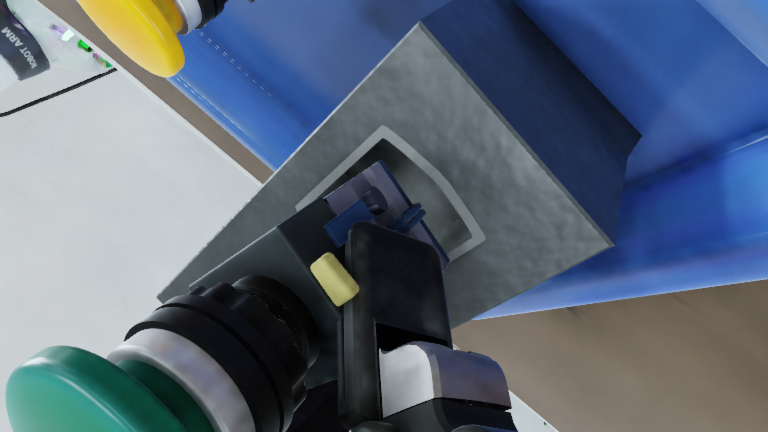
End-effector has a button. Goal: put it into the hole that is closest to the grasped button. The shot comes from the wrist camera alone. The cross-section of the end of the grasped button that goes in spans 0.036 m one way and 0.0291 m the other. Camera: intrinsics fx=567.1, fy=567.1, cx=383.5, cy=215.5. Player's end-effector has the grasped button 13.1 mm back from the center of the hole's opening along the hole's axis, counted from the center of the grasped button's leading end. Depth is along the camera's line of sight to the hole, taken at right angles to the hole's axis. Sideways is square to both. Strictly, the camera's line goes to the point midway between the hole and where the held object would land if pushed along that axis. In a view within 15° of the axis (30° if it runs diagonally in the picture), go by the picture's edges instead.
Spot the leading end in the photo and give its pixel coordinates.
[371, 235]
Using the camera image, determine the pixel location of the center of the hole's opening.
[384, 221]
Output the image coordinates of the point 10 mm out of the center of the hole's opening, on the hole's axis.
[368, 241]
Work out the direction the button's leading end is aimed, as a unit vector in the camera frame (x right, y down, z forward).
[0.46, -0.40, 0.79]
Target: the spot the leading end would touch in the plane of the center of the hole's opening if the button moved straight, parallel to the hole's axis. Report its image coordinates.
[392, 209]
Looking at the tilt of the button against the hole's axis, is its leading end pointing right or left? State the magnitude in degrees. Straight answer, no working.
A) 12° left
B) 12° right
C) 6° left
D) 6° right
D
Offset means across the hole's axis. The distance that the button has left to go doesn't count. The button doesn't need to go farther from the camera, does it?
Yes, it does.
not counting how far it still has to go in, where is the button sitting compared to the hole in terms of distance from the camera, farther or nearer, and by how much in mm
nearer, 5.0 mm
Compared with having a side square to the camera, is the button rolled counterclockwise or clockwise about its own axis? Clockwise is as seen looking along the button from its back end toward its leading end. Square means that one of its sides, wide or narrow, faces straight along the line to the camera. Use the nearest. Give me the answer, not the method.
clockwise
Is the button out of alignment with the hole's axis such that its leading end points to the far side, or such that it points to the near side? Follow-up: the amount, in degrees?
far side, 1°
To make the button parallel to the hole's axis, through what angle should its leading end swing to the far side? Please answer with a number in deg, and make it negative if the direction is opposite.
-1
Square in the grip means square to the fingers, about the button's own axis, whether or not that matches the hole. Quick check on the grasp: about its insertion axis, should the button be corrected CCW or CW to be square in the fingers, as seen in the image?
CCW
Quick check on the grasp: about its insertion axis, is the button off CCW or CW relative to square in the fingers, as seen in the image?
CW
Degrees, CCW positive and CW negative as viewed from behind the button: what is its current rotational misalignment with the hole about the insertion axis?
-6°
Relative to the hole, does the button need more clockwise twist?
No.
